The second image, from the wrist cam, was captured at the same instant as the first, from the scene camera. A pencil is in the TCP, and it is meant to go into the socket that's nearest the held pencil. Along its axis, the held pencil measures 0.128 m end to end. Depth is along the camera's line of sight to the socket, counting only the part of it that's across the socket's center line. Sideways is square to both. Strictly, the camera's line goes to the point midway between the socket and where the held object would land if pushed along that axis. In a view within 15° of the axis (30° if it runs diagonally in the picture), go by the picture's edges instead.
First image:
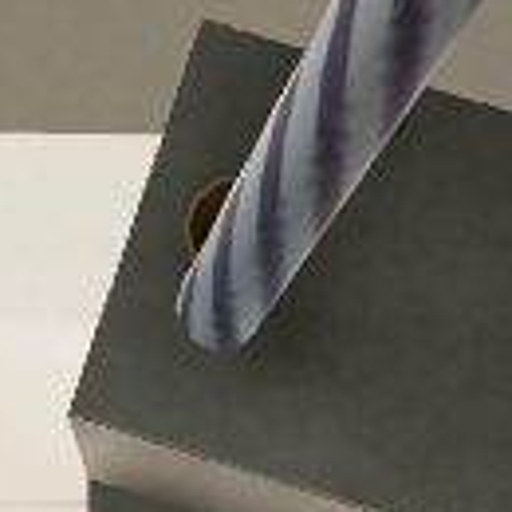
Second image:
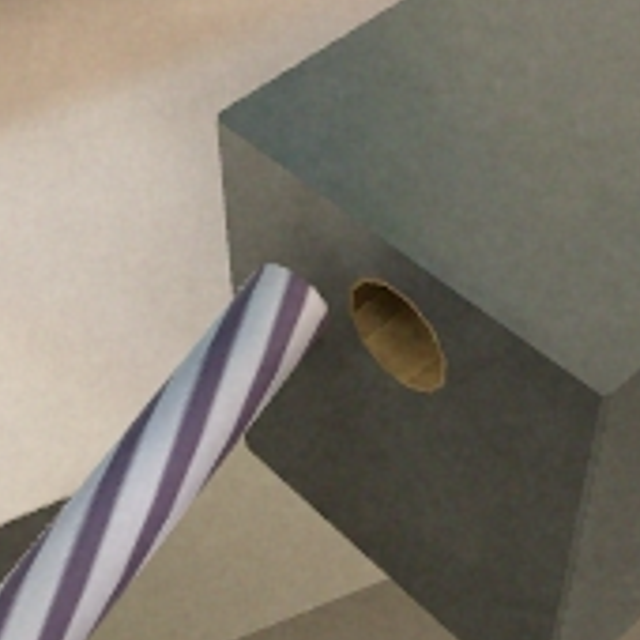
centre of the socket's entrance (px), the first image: [243, 229]
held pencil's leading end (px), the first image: [216, 312]
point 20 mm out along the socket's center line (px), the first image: [261, 151]
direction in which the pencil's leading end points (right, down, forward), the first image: [-0.19, 0.34, 0.92]
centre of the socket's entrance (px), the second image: [396, 335]
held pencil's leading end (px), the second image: [293, 293]
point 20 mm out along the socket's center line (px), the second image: [204, 481]
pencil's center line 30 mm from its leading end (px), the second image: [63, 587]
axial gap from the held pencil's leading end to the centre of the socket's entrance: 2.8 mm
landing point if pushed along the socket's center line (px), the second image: [318, 276]
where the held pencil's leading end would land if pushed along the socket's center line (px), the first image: [214, 319]
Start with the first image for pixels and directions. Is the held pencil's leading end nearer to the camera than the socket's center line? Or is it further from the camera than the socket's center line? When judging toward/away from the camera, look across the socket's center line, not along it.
nearer
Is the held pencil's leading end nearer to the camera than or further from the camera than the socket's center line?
nearer
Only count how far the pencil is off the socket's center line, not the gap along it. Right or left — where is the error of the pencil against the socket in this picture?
Left
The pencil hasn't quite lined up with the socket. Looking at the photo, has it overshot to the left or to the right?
It has overshot to the left.
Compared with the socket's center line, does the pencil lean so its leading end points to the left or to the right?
left
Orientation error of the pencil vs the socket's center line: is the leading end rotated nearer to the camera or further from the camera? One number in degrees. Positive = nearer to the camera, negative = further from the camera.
12
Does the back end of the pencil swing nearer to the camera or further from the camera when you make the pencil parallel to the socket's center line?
nearer
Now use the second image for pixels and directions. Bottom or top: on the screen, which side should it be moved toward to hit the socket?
bottom
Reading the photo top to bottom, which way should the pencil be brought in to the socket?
Toward the bottom
